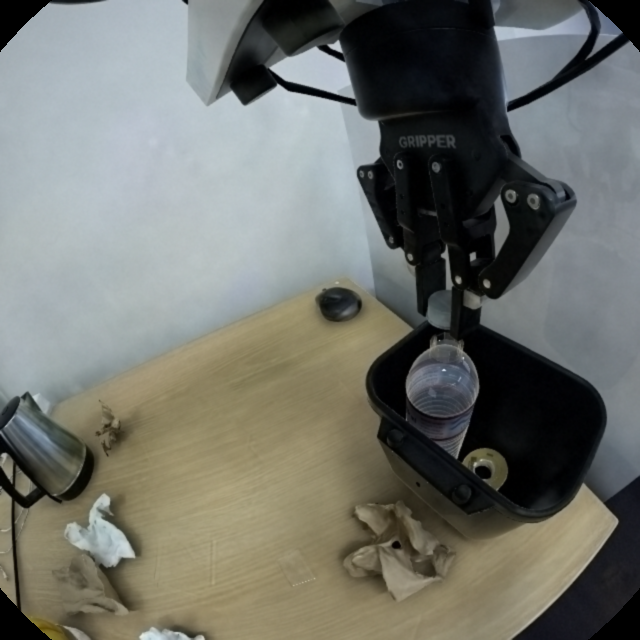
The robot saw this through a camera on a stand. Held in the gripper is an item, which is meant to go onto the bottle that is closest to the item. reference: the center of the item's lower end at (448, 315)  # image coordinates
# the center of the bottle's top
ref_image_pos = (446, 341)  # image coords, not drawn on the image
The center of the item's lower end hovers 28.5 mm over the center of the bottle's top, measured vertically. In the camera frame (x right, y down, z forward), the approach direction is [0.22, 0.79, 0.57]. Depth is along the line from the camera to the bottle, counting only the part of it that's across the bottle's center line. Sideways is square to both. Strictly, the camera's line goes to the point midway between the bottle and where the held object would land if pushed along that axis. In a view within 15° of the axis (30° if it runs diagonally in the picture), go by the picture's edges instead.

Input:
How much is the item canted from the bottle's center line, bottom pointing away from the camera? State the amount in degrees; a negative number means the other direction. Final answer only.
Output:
0
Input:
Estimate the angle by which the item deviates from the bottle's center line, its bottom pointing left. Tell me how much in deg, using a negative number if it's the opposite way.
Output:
0
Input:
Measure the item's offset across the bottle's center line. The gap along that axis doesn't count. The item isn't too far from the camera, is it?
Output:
No, it isn't.
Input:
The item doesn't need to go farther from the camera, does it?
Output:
Yes, it does.
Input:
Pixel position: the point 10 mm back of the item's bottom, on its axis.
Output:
(448, 303)
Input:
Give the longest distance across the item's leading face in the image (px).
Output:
43
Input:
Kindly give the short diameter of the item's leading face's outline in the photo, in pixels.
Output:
27
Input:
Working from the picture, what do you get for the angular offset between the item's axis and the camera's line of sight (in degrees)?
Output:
54
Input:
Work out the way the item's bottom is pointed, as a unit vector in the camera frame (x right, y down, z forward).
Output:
[0.21, 0.79, 0.57]
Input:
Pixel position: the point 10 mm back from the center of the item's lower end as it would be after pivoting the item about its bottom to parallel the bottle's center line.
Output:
(448, 303)
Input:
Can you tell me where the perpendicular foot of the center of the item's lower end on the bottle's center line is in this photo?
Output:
(449, 310)
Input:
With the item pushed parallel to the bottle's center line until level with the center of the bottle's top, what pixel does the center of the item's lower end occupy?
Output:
(445, 347)
